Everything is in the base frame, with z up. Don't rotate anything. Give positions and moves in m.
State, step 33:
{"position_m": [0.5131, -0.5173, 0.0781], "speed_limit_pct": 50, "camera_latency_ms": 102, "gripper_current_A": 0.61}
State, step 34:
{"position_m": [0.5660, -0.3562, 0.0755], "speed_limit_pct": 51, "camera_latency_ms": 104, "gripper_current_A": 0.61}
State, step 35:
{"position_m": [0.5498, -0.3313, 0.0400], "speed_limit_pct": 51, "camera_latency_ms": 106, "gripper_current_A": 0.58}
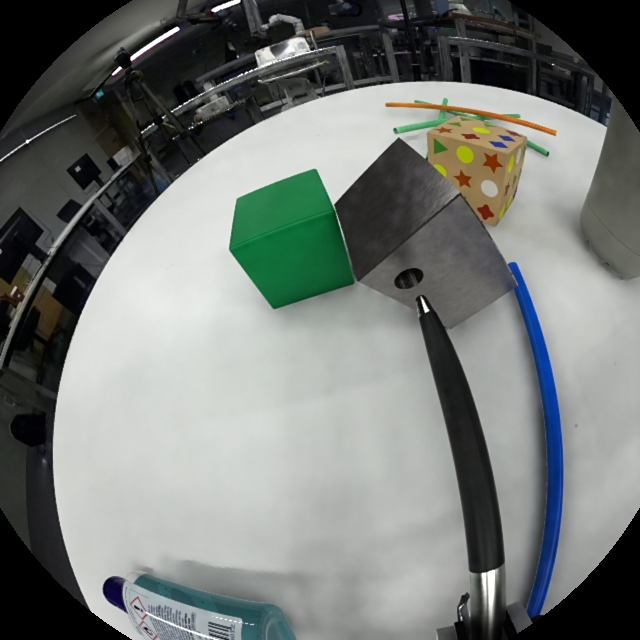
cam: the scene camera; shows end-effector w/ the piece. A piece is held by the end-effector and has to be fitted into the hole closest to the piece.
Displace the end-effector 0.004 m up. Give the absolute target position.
[0.5498, -0.3313, 0.0440]
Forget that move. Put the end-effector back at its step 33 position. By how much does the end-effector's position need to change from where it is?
[-0.0367, -0.1860, 0.0381]
